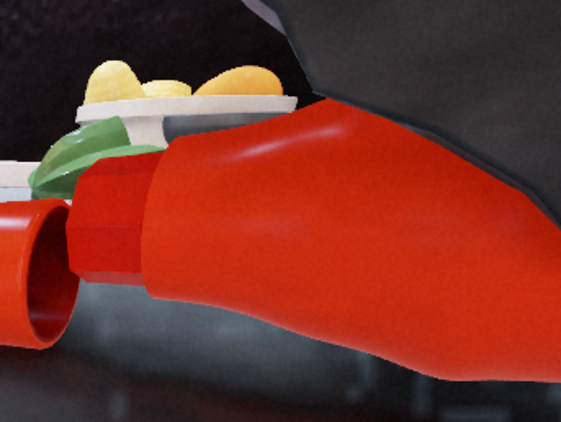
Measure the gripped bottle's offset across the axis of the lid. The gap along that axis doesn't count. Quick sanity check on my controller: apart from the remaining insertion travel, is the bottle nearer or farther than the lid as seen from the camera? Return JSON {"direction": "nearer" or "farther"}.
{"direction": "farther"}
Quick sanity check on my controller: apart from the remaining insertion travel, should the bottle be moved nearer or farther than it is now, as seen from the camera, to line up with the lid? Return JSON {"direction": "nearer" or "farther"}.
{"direction": "nearer"}
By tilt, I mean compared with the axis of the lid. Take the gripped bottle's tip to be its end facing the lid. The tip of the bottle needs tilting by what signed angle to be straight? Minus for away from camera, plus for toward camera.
+4°
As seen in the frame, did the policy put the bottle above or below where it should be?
Above
